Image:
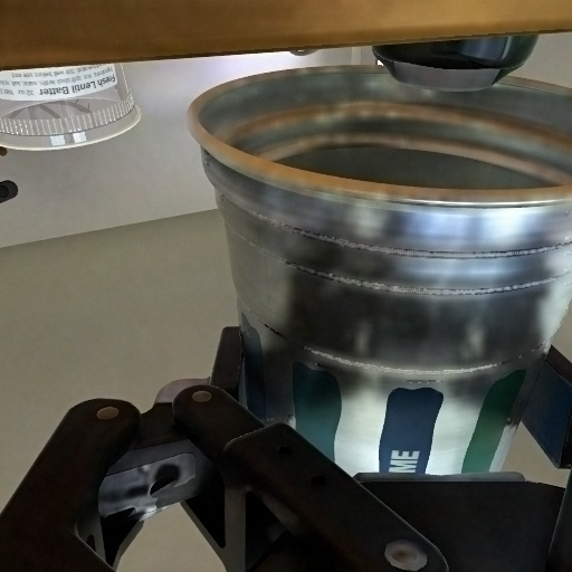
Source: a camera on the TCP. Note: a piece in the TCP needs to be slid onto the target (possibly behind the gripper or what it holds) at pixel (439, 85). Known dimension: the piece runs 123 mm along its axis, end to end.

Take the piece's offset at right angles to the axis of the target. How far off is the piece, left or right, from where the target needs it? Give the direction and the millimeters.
4.6 mm left
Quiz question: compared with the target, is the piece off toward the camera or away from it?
Away from it
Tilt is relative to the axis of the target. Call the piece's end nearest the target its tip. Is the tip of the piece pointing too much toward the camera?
No
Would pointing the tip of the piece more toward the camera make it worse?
No
